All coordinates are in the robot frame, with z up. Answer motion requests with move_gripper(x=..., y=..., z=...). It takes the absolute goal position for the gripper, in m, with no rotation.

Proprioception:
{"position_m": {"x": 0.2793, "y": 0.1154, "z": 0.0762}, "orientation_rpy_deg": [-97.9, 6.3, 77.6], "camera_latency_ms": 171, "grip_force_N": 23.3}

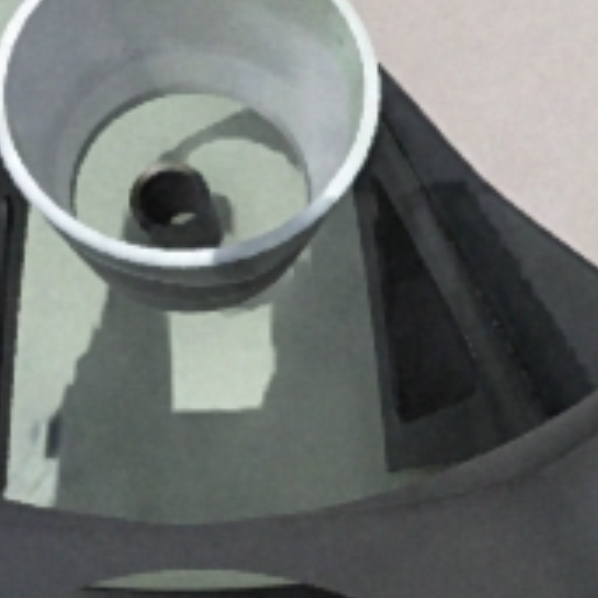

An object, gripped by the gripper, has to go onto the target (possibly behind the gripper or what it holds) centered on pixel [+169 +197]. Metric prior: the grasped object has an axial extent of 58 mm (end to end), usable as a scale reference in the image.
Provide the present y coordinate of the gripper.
0.1154 m
